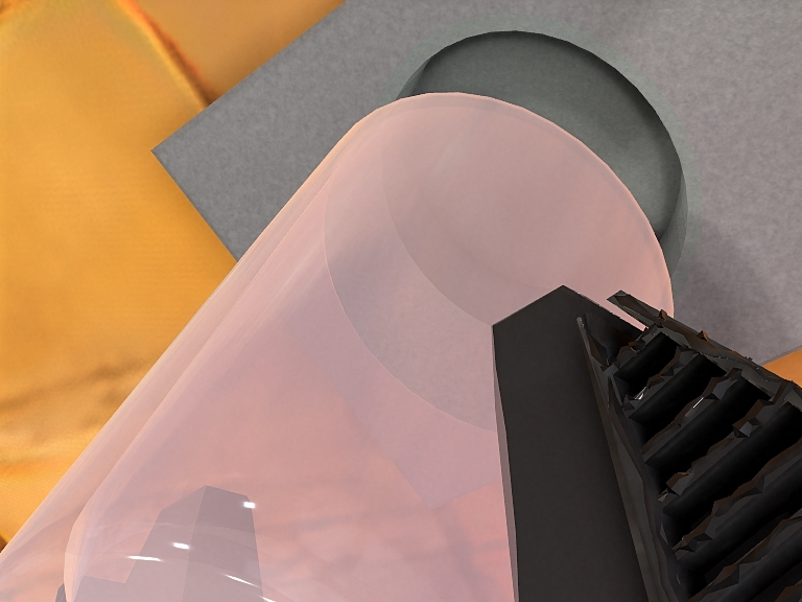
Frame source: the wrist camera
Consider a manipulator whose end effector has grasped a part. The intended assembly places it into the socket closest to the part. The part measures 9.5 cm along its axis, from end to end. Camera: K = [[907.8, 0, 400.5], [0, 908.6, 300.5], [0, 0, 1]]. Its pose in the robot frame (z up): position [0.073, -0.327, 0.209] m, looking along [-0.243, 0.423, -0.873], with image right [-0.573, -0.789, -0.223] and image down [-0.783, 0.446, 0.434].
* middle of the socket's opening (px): (530, 197)
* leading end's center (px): (486, 280)
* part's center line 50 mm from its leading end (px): (397, 471)
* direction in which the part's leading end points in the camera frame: [0.29, -0.47, 0.83]
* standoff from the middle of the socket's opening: 43.1 mm
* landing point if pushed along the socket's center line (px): (515, 193)
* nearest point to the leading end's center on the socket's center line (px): (504, 285)
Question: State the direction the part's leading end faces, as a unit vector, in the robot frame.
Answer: [0.00, -0.09, -1.00]
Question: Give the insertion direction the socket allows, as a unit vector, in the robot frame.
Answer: [0.00, 0.00, -1.00]
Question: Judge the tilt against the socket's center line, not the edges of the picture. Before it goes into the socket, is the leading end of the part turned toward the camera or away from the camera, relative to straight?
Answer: toward
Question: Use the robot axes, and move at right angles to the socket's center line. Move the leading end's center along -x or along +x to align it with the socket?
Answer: -x
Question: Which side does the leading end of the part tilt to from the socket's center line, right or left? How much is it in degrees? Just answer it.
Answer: right, 3°
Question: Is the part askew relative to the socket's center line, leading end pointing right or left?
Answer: right
